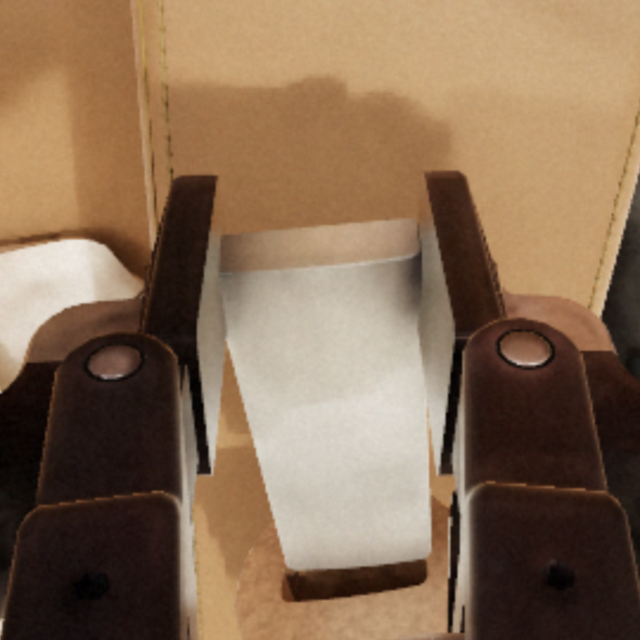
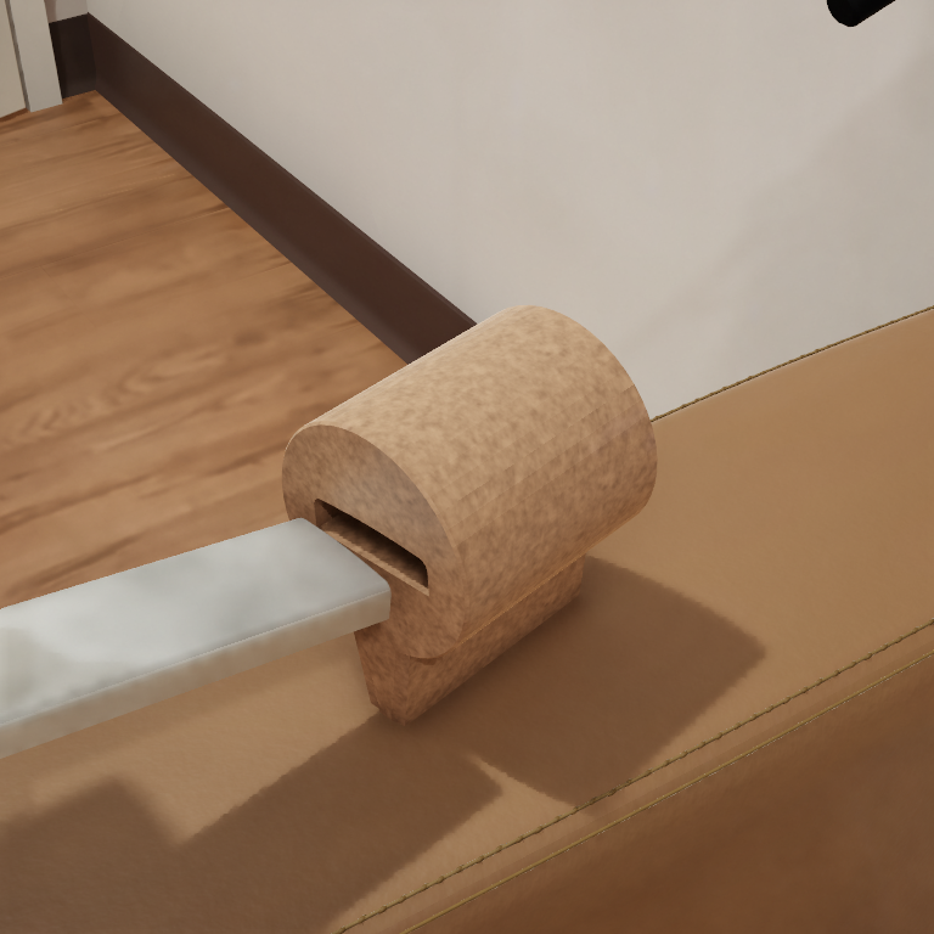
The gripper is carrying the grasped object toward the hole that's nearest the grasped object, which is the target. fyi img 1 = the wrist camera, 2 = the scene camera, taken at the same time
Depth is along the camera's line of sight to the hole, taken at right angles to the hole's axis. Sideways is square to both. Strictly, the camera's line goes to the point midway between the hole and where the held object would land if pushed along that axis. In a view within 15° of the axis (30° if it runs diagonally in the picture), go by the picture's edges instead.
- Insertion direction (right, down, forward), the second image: [0.69, -0.45, 0.57]
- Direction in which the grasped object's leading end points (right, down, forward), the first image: [0.07, 0.72, 0.69]
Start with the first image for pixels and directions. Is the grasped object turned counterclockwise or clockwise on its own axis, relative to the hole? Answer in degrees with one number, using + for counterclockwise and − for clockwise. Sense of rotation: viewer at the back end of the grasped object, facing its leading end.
1
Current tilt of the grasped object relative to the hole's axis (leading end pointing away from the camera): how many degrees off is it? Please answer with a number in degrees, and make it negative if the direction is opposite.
13
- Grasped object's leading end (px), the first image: [358, 549]
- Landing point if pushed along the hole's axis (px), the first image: [362, 564]
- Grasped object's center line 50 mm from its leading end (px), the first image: [337, 410]
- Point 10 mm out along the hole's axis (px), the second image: [328, 570]
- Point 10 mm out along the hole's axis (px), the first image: [343, 545]
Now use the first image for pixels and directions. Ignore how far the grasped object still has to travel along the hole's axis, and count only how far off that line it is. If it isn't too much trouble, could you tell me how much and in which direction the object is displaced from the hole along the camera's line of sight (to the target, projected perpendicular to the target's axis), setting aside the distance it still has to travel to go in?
2.0 mm away from the camera
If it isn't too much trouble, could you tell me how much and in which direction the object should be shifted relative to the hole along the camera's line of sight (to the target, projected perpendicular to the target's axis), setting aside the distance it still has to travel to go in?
2.0 mm toward the camera
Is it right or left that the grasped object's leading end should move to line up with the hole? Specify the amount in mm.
Left, 2.5 mm
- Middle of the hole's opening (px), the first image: [353, 577]
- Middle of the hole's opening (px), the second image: [369, 543]
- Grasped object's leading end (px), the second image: [344, 563]
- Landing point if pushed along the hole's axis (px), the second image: [363, 550]
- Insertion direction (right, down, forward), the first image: [0.20, 0.83, 0.53]
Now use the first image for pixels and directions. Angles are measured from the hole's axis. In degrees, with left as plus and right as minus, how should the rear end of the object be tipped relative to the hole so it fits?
+4°
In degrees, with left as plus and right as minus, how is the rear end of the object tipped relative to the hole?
-4°
